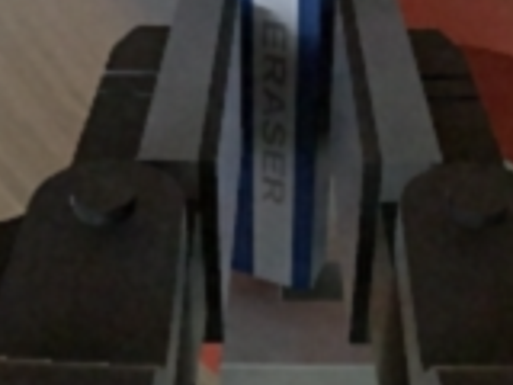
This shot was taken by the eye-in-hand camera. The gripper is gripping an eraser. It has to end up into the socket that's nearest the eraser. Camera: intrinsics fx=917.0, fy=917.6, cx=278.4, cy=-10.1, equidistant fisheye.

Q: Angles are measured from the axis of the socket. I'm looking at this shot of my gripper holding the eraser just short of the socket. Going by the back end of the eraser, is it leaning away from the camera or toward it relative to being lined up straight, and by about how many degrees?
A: Toward the camera, 2.1°
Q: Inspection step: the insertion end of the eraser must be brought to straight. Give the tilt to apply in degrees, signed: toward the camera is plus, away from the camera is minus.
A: 2.1°
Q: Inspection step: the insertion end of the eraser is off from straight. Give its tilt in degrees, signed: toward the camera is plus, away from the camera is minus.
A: -2.1°
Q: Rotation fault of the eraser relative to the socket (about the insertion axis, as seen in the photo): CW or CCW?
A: CW
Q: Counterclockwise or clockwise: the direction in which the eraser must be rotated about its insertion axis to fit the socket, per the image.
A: counterclockwise
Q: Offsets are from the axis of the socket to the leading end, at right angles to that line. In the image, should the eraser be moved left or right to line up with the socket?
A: Right
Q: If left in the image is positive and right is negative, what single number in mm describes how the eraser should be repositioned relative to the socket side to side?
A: -7.2 mm
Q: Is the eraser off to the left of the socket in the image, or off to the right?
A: It's off to the left.
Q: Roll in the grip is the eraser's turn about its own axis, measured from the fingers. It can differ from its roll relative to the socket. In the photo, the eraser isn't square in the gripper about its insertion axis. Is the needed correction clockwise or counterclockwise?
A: Counterclockwise
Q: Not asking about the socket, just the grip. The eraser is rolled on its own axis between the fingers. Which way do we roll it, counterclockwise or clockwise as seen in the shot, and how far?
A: Counterclockwise, 21.8°
